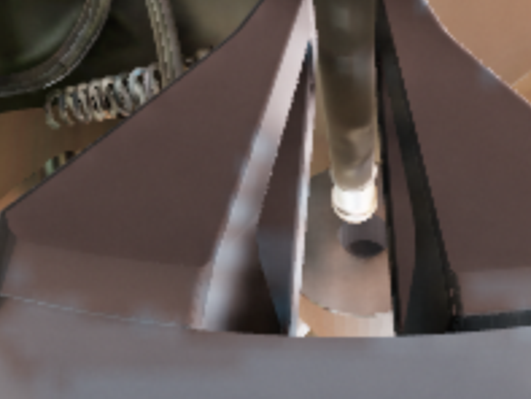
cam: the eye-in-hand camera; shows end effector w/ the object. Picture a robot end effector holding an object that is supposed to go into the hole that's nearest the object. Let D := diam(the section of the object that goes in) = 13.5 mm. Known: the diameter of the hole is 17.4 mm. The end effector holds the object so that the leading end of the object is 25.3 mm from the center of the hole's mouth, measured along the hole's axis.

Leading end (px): [355, 203]
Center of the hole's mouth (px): [364, 235]
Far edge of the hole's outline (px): [364, 212]
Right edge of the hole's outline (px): [390, 234]
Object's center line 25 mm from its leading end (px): [353, 178]
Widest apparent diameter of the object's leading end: 43 px
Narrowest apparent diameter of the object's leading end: 38 px
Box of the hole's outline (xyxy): [338, 212, 390, 258]
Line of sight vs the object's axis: 17 degrees
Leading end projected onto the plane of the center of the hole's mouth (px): [355, 234]
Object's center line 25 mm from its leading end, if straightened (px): [354, 166]

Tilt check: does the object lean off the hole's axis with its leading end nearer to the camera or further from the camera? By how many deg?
9 degrees further

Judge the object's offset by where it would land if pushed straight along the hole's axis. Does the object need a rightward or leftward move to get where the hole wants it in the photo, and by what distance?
Rightward, 3.0 mm

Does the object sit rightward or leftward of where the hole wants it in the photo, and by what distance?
Leftward, 3.0 mm
